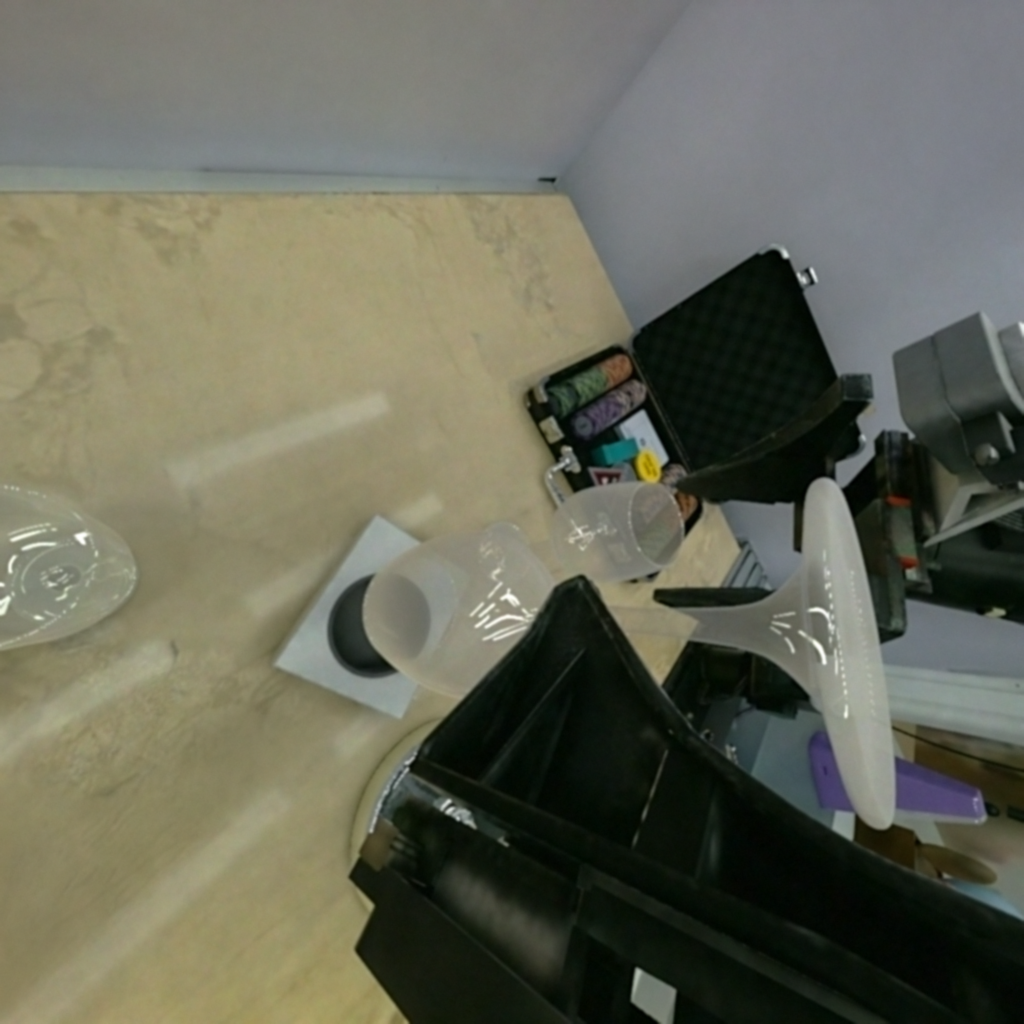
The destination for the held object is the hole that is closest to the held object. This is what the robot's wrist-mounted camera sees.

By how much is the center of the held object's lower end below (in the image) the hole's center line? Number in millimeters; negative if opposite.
-13.2

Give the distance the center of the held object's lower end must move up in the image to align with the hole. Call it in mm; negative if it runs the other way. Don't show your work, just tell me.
-13.2

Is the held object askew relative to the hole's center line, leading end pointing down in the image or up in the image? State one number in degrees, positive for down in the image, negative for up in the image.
0

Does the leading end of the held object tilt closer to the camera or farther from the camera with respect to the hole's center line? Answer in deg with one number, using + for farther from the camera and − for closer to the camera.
-9

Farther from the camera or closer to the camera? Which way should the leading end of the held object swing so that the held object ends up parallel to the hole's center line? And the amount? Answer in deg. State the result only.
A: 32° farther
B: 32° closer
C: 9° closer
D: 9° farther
D
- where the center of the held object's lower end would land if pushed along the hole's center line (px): [371, 605]
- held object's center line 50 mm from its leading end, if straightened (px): [451, 607]
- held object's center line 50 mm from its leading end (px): [465, 609]

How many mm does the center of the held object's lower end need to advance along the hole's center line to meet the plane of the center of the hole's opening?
Can't tell exactly from this far: probably 85 to 120 mm. A closer look would settle it.
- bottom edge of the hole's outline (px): [373, 673]

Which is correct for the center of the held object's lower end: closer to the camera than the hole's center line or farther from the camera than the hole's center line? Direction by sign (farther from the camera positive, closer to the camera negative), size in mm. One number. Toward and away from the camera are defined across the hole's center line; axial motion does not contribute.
-10.9

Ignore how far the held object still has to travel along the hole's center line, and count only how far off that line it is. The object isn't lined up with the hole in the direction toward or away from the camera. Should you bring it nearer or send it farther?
Farther
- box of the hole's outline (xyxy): [332, 576, 426, 673]
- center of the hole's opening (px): [382, 623]
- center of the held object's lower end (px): [414, 606]
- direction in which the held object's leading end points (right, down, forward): [-0.69, 0.15, 0.71]
